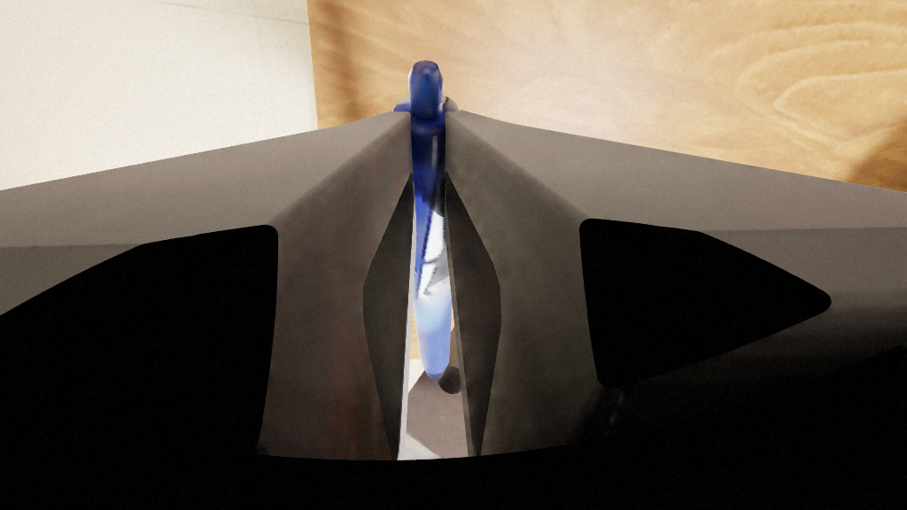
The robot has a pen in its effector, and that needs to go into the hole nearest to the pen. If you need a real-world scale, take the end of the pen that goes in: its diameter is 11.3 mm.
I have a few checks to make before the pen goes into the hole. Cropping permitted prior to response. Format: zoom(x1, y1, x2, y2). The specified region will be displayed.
zoom(390, 320, 510, 440)
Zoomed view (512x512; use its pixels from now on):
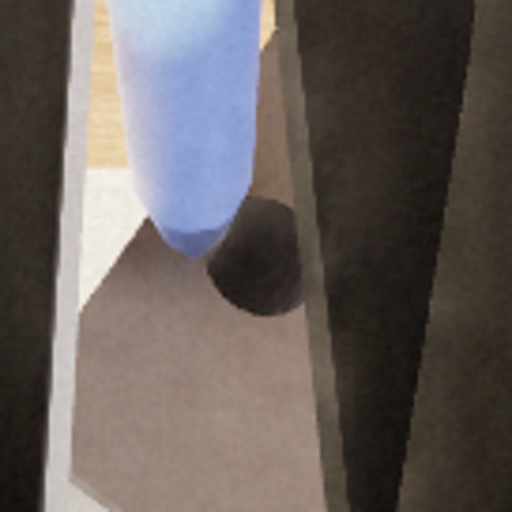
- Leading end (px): (194, 247)
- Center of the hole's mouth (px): (262, 255)
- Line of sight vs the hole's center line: 26°
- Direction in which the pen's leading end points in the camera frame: [-0.02, 0.58, 0.81]
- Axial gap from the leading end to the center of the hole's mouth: 0.5 mm
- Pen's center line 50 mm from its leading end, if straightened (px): (348, 17)
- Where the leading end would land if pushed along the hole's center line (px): (193, 248)
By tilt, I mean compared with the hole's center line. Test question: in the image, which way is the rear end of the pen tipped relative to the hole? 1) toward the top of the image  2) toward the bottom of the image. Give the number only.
2
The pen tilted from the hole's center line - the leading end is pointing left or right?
Right
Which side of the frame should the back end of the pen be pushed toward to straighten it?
Right
